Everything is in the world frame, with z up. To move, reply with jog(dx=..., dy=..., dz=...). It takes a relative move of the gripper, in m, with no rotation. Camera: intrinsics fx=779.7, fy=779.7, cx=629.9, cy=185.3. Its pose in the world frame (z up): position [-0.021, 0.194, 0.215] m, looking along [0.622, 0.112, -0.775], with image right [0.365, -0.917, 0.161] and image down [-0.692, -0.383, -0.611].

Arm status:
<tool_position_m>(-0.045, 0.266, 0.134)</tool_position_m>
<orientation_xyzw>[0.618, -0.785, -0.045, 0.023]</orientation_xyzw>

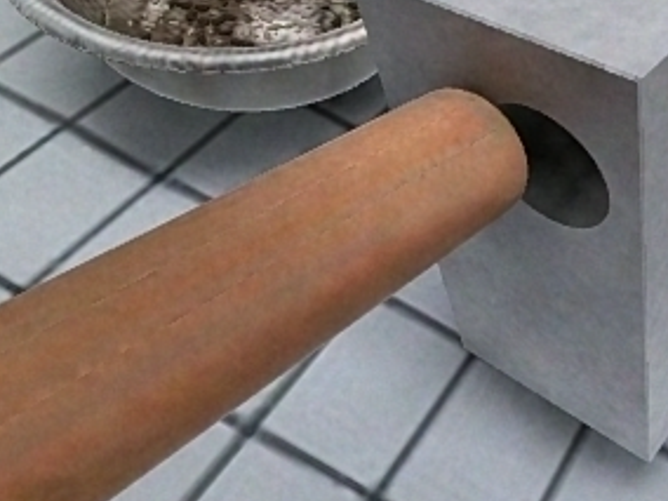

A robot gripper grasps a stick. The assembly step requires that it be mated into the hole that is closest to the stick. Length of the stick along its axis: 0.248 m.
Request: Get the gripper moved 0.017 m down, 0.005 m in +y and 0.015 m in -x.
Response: jog(dx=-0.015, dy=0.005, dz=-0.017)
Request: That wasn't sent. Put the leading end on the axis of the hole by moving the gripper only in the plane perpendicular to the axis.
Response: jog(dx=-0.003, dy=-0.013, dz=0.001)
